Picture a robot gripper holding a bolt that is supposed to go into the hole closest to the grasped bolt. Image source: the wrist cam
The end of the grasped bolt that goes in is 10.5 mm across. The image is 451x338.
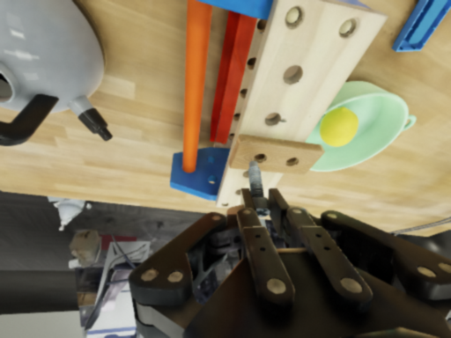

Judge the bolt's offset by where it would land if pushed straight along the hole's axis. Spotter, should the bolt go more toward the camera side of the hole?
No
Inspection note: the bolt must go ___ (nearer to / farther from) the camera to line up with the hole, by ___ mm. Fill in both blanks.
Farther from, 4.7 mm
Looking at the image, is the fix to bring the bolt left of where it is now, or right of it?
The fix is to bring it right.
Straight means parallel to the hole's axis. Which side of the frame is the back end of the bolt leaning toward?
Left
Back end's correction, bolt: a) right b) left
a
